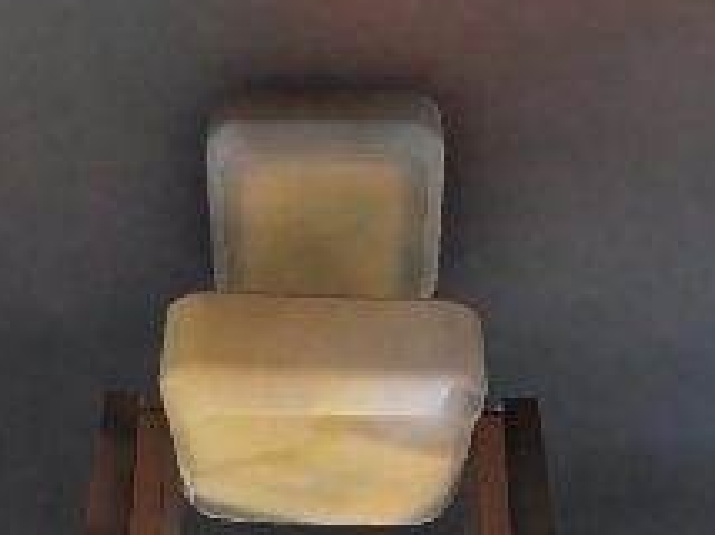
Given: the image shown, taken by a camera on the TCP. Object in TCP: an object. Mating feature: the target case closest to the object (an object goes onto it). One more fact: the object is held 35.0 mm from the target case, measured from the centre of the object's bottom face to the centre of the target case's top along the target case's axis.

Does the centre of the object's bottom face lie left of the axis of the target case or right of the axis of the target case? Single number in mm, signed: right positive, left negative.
-0.2
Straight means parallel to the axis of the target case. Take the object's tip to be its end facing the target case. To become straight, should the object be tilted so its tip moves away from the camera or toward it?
It should be tilted so its tip moves away from the camera.
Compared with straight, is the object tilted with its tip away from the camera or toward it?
It's tilted with its tip toward the camera.
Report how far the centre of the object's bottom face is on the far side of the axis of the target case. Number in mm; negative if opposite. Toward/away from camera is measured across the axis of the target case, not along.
-6.4
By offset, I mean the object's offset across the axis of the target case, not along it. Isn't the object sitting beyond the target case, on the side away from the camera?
No
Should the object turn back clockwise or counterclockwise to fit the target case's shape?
counterclockwise
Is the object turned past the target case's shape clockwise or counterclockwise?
clockwise
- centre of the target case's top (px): (325,235)
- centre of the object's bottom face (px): (321,372)
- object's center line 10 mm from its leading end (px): (320,449)
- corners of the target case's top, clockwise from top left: (215,145), (435,148), (425,315), (225,313)
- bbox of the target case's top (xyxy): [215, 145, 435, 315]
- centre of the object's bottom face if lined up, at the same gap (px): (322,410)
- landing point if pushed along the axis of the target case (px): (324,199)
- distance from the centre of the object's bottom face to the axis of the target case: 6.4 mm
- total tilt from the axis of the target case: 15.9°
